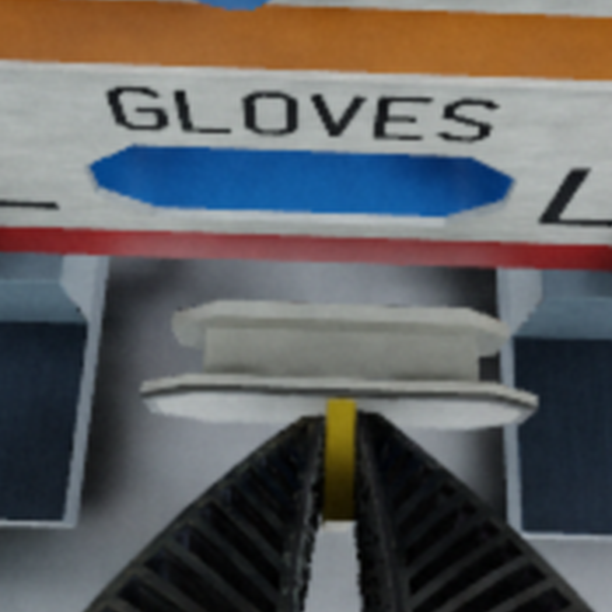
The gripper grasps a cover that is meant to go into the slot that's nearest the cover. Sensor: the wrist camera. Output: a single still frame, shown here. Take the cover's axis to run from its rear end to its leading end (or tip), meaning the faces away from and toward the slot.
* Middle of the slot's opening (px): (301, 188)
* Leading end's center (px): (340, 325)
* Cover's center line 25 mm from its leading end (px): (336, 497)
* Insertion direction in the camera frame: [0.02, -0.91, 0.42]
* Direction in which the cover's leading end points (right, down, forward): [0.02, -0.91, 0.42]
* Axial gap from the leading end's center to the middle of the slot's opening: 13.1 mm
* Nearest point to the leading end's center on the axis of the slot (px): (297, 280)
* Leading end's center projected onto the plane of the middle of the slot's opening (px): (341, 244)
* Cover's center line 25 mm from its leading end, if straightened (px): (337, 497)
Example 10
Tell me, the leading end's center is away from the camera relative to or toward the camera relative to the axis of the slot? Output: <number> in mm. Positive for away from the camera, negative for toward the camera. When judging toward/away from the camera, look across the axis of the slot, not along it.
23.0
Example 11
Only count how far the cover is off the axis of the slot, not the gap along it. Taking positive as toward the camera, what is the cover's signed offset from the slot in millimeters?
-23.0 mm
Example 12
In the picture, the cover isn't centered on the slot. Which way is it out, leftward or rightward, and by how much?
Rightward, 6.2 mm
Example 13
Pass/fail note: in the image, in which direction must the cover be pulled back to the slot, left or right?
Left
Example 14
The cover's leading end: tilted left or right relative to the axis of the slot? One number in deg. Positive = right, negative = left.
0.4
